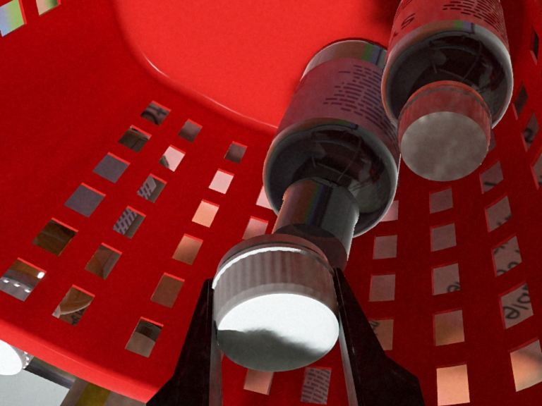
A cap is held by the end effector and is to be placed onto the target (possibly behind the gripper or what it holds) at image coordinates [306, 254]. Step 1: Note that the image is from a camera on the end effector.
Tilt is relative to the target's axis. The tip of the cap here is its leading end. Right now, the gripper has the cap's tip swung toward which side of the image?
Left
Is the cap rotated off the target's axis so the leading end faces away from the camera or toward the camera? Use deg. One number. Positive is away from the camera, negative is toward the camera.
5
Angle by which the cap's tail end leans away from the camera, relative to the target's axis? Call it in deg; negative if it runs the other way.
-5
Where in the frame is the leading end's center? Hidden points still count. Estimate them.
(273, 275)
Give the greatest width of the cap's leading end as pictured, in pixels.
115 px
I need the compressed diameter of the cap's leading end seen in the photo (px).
80 px
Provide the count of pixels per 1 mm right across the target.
3.7
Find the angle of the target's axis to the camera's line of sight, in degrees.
46°
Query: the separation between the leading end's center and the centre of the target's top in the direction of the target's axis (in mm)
12.2 mm
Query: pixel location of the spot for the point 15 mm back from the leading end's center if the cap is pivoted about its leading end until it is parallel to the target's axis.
(257, 321)
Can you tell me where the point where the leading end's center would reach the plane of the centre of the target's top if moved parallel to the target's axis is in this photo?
(284, 242)
